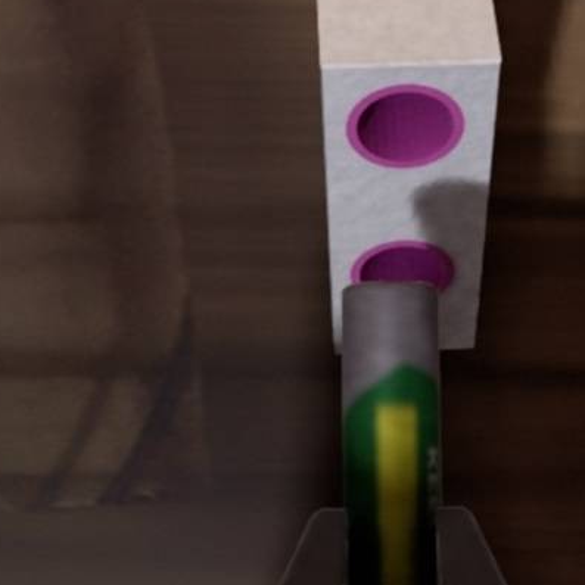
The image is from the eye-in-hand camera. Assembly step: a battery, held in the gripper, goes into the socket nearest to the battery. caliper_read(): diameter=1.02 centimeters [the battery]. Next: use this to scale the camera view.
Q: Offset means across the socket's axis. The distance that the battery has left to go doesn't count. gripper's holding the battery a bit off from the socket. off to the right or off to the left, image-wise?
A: to the left
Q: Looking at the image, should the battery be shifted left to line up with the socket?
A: No
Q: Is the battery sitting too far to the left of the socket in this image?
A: Yes
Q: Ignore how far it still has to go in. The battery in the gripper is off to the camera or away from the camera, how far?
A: To the camera, 5 mm.
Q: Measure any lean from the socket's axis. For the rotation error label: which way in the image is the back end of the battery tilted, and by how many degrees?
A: Left, 4.2°
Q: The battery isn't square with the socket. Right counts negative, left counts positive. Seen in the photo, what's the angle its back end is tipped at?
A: 4.2°
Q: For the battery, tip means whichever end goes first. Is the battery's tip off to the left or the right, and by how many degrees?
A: The right, 4.2°
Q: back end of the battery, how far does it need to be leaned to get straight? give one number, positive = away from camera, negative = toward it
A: -30.6°
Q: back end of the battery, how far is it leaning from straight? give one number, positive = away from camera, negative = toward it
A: +30.6°
